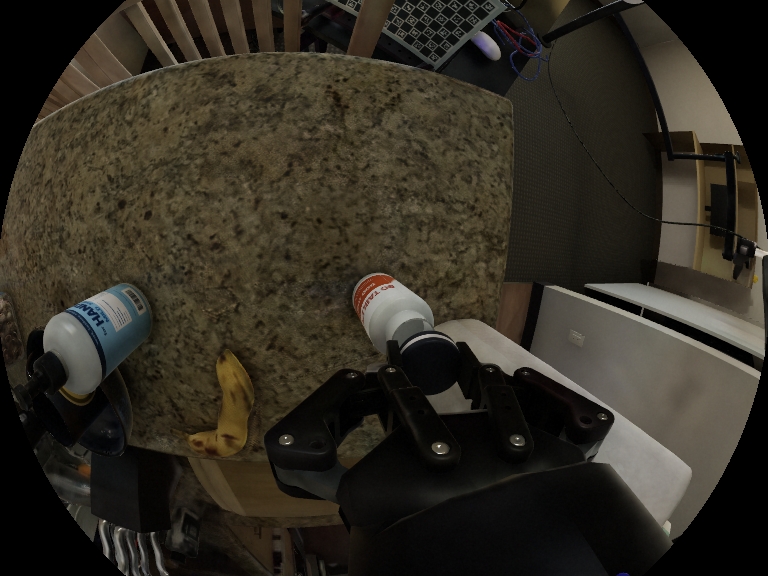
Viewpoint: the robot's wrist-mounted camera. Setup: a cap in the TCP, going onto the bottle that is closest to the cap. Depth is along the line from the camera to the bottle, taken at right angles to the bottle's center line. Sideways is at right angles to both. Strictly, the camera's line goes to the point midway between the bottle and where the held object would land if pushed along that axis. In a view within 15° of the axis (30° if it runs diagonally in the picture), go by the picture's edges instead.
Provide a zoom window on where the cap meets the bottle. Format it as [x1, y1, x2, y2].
[370, 300, 470, 400]
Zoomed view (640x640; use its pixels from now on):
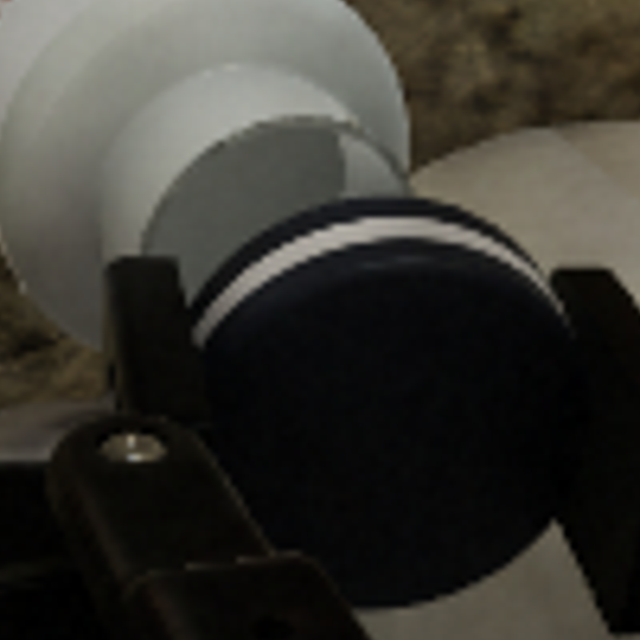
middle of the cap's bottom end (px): (368, 373)
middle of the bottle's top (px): (281, 257)
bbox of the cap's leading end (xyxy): [169, 192, 561, 533]
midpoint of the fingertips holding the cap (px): (358, 349)
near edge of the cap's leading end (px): (255, 232)
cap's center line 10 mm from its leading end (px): (384, 426)
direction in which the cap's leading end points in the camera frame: [-0.01, -0.27, 0.96]
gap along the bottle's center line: 1.4 cm
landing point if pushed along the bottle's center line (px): (315, 312)
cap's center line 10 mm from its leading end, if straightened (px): (410, 422)
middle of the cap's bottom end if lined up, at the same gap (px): (333, 316)
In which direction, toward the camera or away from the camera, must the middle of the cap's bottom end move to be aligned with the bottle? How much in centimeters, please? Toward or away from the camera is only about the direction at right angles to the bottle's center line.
toward, 0.8 cm
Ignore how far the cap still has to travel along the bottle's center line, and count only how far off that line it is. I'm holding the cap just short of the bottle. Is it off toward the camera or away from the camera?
It's off away from the camera.
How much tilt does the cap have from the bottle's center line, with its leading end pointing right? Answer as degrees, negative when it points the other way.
12.0
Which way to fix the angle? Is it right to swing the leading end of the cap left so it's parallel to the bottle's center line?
yes
